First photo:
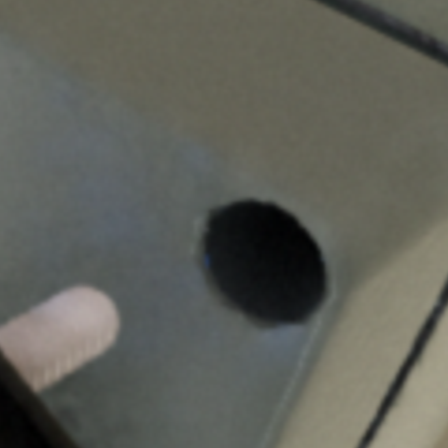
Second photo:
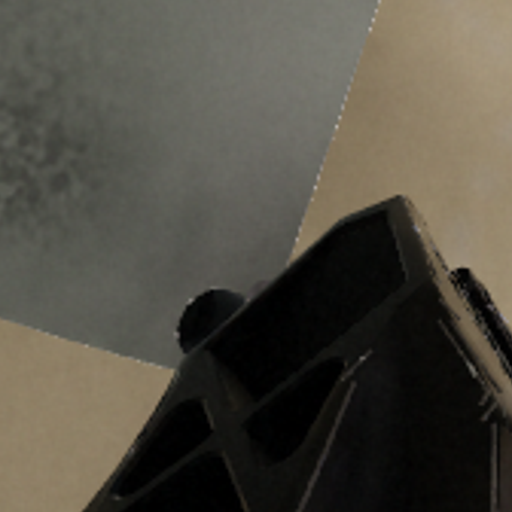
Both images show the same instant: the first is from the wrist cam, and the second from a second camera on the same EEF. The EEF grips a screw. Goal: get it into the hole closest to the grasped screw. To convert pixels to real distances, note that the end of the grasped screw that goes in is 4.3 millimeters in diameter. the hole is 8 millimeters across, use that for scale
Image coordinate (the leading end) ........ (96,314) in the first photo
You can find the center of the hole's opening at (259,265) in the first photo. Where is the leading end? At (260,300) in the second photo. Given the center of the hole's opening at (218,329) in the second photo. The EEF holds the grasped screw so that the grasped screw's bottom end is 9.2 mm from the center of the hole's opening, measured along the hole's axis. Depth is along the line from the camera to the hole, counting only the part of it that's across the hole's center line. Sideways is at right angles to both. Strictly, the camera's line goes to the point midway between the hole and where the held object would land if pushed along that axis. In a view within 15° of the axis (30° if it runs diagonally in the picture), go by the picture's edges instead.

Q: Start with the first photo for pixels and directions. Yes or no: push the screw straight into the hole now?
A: No. Swing the screw's back end 5° down in the image, pivoting on its leading end. Shift the screw 0.4 cm down in the image and 0.4 cm towards the camera. Then guide it straight in.
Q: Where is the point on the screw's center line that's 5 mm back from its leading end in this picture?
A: (40,347)
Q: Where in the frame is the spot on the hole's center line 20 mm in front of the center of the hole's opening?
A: (59,426)
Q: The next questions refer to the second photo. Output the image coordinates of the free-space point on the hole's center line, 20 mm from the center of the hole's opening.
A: (321,389)
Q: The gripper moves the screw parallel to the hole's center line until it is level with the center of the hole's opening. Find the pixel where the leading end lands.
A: (217,279)
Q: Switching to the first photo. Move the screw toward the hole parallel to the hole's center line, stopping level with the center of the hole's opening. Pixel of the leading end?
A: (182,248)
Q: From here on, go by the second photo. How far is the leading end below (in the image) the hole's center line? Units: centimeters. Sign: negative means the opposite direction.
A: -0.4
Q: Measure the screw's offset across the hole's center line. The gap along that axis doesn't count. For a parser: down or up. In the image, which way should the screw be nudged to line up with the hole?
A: down
